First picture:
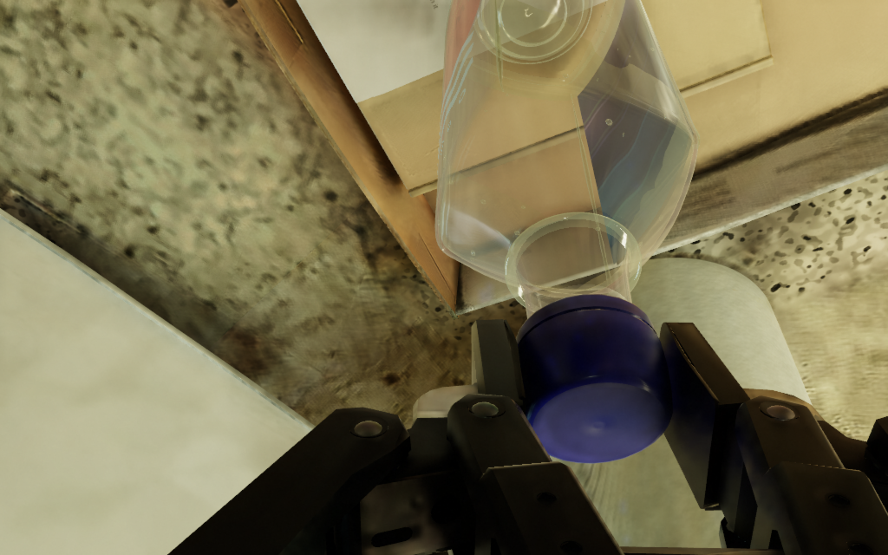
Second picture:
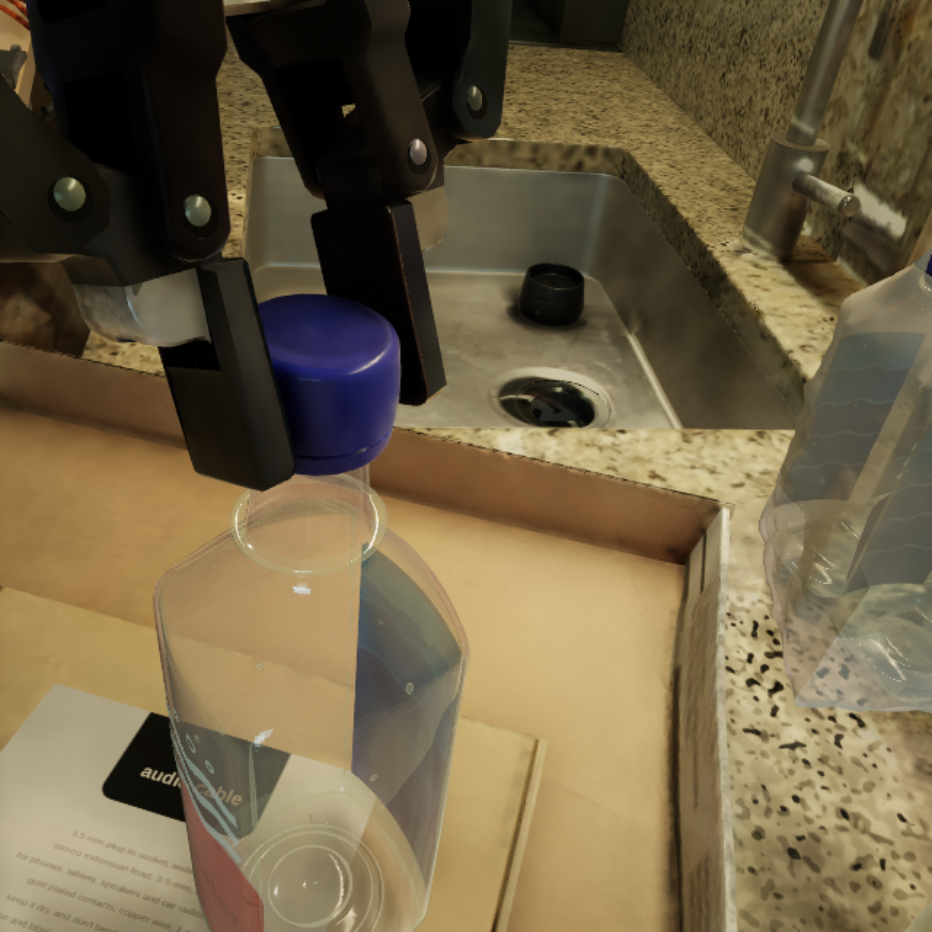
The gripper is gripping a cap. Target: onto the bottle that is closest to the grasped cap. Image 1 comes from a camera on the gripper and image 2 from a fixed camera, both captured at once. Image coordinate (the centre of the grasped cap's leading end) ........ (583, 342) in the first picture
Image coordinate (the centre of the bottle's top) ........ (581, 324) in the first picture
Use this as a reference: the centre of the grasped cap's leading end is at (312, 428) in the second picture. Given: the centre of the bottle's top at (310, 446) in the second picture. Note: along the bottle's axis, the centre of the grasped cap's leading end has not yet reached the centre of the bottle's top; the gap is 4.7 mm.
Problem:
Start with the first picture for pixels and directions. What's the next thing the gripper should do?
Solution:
Swing the cap's rear end 2 degrees towards the camera, pivoting on its leading end. Then guide it straight on.
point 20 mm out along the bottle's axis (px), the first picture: (592, 394)
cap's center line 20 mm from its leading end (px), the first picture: (597, 417)
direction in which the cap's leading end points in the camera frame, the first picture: [0.00, -0.68, 0.73]
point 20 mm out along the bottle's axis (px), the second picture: (309, 358)
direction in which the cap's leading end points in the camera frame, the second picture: [-0.15, 0.78, 0.61]
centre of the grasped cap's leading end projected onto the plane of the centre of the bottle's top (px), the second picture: (312, 448)
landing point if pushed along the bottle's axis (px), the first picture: (581, 326)
